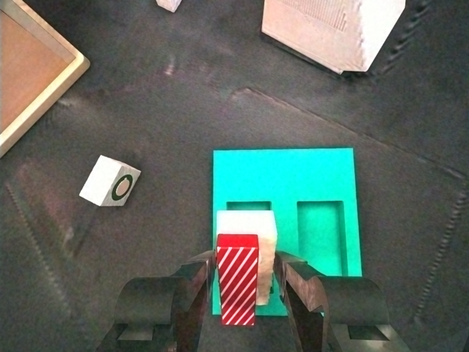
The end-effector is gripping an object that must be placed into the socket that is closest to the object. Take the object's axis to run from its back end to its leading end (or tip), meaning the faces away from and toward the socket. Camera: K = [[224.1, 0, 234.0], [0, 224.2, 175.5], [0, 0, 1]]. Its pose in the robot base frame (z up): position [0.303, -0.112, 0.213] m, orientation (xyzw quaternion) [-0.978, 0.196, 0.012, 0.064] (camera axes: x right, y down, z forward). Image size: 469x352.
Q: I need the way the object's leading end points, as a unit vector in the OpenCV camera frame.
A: [0.03, -0.51, 0.86]
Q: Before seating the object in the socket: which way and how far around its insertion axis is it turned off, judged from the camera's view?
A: clockwise 2°
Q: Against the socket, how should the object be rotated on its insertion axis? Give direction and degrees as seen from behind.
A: Anticlockwise 2°
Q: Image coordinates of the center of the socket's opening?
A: (249, 246)
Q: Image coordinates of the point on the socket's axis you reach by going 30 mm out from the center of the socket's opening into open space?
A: (250, 254)
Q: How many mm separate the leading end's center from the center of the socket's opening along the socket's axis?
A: Unclear when looking along the axis: roughly 11 to 31 mm. A look from the side would help.
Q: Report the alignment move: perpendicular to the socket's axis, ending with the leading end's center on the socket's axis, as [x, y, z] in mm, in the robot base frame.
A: [2.5, -4.5, 0.0]
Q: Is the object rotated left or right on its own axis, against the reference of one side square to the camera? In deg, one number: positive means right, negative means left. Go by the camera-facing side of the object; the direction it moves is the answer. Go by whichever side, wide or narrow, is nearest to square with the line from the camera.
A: 2
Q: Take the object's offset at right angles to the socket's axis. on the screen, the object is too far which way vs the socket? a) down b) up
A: b
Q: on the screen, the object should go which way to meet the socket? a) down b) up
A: a
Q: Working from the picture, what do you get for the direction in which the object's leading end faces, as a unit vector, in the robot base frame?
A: [0.22, 0.57, -0.79]
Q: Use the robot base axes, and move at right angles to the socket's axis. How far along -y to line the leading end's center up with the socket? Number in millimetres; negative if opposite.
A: 4.5
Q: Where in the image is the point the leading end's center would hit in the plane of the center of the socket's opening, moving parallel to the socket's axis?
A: (244, 242)
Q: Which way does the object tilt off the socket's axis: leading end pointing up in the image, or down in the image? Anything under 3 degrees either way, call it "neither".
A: up
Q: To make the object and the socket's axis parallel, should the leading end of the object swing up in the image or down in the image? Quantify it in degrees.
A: 38 degrees down
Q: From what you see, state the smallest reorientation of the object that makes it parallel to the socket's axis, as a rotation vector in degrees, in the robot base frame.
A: [-35, 14, 0]
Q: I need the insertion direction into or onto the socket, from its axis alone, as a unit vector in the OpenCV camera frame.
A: [0.05, 0.12, 0.99]
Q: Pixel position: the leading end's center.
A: (244, 247)
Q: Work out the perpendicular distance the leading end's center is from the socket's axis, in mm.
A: 5.2
